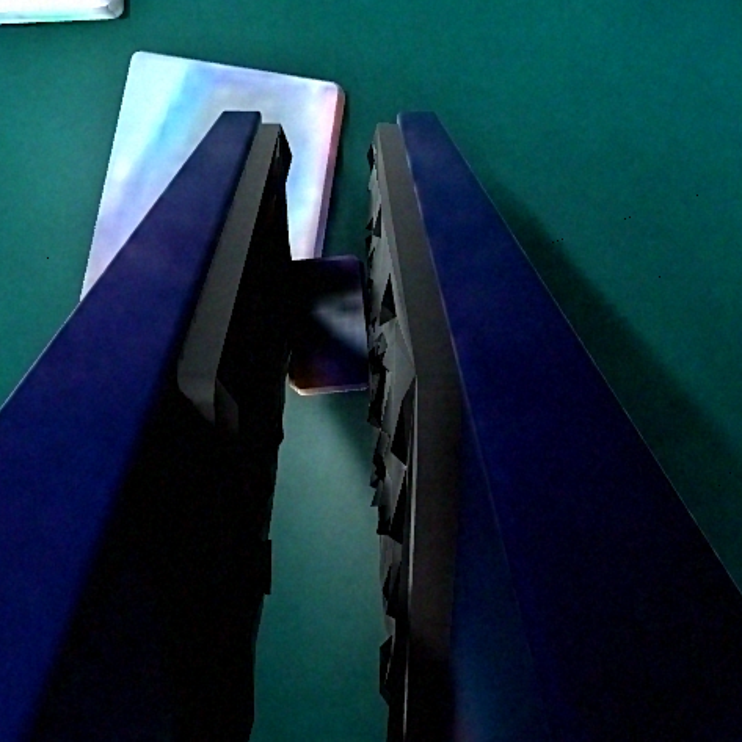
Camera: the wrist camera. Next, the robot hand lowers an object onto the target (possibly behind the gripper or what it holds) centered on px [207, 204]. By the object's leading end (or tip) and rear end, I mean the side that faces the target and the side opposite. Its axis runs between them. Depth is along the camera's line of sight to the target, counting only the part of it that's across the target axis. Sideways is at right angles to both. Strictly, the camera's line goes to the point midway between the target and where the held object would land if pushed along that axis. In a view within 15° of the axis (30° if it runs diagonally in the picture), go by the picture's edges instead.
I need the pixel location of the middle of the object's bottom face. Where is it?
[327, 326]
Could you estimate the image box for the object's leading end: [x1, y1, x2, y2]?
[280, 257, 375, 396]
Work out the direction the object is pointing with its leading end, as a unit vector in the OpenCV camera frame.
[-0.01, 0.20, 0.98]
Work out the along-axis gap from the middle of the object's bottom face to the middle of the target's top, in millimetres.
15 mm
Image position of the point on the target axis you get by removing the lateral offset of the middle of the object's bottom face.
[164, 176]
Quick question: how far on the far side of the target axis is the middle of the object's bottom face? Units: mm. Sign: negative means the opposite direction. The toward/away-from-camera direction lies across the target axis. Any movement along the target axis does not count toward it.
-24
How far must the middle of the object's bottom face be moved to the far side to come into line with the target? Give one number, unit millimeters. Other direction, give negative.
+24
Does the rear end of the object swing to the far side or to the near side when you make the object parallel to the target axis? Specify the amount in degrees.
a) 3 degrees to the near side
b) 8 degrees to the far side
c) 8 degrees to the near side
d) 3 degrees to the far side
b
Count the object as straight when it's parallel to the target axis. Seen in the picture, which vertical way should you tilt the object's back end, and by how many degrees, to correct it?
Down, 7°
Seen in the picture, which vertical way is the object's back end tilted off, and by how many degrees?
Up, 7°
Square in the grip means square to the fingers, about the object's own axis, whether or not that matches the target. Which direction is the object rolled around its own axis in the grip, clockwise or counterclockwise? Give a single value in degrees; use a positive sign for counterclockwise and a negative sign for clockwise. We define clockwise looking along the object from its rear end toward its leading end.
+6
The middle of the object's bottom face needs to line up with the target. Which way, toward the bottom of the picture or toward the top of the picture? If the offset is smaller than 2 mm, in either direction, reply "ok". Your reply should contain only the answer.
up
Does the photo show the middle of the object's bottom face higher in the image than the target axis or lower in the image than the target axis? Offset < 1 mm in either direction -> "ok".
lower
